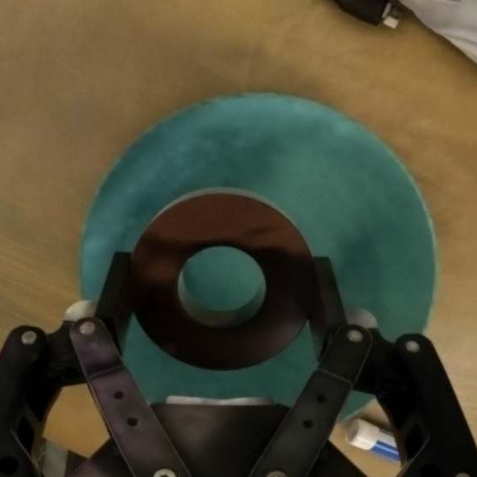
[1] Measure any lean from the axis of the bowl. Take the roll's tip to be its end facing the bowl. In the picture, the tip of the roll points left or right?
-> left
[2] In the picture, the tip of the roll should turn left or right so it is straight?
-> right
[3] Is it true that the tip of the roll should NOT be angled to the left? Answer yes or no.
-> yes
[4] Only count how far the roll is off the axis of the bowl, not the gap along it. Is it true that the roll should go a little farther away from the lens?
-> Yes
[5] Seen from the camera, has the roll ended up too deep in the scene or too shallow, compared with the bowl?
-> Too shallow
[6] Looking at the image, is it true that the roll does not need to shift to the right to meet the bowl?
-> No
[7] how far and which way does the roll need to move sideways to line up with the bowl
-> 14.8 mm right
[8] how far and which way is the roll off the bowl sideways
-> 14.8 mm left
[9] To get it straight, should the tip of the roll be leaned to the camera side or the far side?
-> Lean it 2° to the far side.
